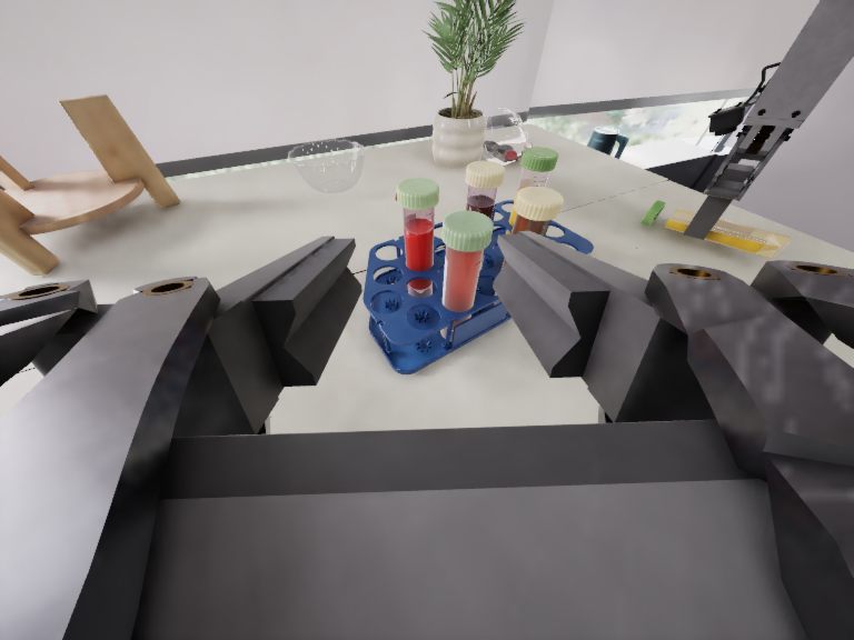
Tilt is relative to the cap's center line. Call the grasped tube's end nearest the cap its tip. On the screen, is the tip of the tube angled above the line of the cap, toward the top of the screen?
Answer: No
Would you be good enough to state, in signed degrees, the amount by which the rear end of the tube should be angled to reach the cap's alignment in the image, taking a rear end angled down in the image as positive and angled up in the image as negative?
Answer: +4.5°
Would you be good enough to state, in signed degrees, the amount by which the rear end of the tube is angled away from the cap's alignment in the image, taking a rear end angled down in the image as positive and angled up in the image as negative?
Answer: -4.5°
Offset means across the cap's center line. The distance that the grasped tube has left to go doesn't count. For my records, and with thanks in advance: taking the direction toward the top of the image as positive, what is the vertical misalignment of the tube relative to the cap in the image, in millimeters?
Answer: +2.5 mm
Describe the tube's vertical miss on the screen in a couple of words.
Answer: Too far up
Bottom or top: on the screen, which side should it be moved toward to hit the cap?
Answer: bottom
